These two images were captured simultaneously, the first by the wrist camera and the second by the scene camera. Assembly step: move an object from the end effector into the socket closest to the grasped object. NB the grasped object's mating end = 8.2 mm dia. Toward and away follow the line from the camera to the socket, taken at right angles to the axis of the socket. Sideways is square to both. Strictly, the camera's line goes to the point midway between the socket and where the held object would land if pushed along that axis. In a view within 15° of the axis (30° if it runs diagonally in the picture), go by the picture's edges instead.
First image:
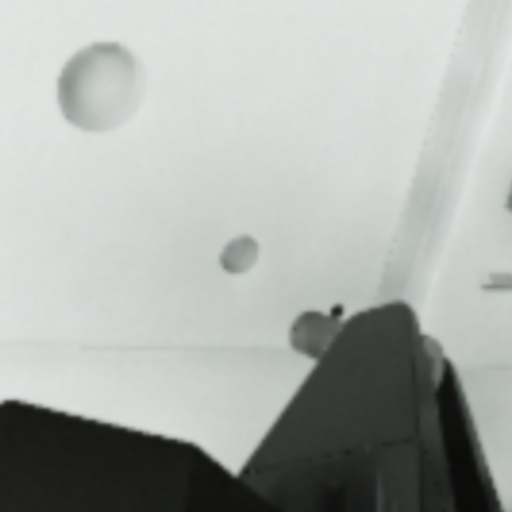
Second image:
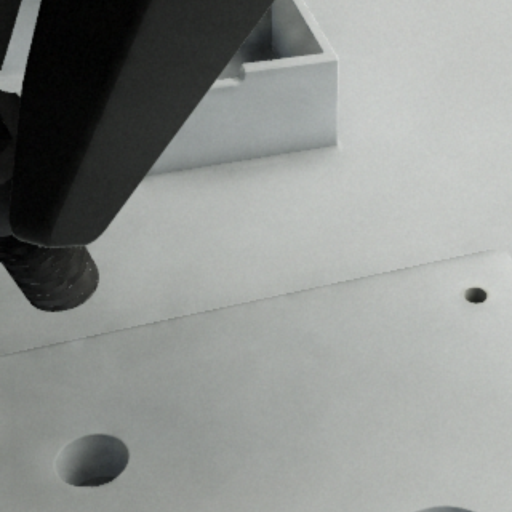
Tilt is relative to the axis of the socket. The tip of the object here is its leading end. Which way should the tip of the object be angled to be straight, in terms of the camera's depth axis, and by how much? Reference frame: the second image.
Toward the camera, 15°

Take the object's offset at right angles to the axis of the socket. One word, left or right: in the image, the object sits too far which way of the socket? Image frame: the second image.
right

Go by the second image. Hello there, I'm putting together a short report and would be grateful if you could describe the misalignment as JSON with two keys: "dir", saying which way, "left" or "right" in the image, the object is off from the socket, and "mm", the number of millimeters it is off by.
{"dir": "right", "mm": 0.8}

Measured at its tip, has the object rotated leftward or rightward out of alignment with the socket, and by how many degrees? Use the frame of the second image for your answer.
Rightward, 11°

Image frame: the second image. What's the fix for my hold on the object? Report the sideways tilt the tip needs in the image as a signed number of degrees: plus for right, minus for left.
-11°
